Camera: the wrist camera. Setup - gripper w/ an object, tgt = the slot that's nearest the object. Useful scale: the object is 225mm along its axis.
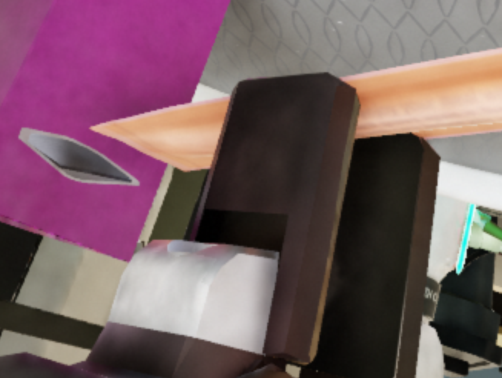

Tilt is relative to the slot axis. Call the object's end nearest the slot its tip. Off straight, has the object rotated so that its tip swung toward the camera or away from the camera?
Toward the camera
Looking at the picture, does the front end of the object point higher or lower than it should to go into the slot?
lower
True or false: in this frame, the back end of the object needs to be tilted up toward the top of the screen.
False
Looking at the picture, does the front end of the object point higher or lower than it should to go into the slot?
lower
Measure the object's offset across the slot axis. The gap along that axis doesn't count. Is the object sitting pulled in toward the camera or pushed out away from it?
Pushed out away from the camera, 1.0 mm.
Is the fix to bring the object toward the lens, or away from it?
Toward the lens, 1.0 mm.
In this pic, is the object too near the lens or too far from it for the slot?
Too far
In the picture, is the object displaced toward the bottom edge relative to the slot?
No
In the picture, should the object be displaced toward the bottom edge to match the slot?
Yes
